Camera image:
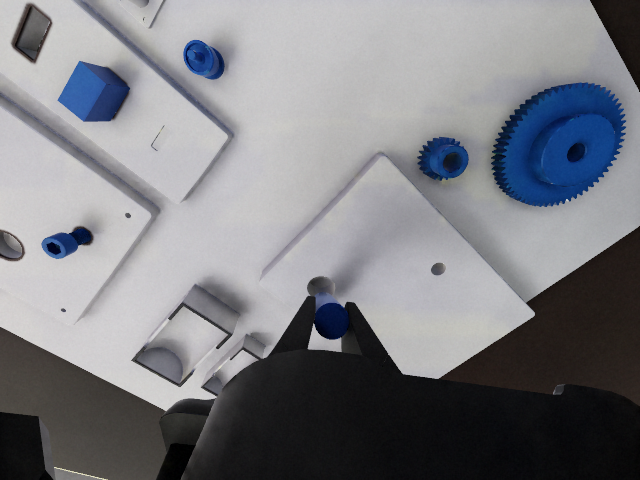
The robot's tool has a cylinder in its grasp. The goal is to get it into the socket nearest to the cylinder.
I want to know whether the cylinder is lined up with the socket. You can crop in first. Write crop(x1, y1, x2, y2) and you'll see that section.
crop(190, 240, 390, 440)
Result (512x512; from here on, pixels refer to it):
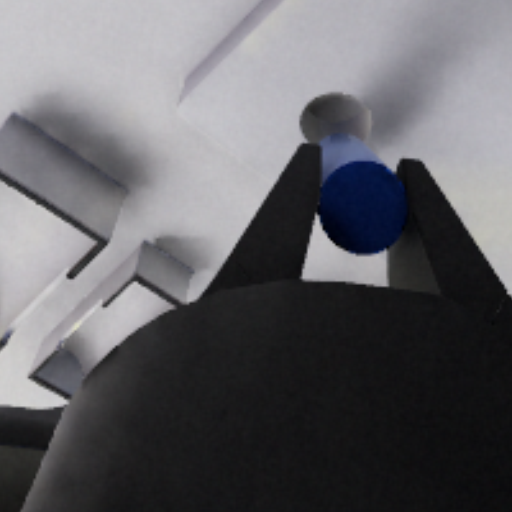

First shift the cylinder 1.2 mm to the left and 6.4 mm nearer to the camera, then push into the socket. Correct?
No. Swing the cylinder's back end 4° to the left and 29° further from the camera, pivoting on its leading end. Then make that move, and guide it straight in.
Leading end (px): (341, 167)
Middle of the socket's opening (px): (335, 123)
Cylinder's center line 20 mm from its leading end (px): (349, 180)
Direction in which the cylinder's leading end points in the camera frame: [-0.07, 0.09, 0.99]
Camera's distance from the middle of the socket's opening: 17.6 cm
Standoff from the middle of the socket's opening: 8.9 mm
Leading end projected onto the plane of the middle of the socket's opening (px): (340, 145)
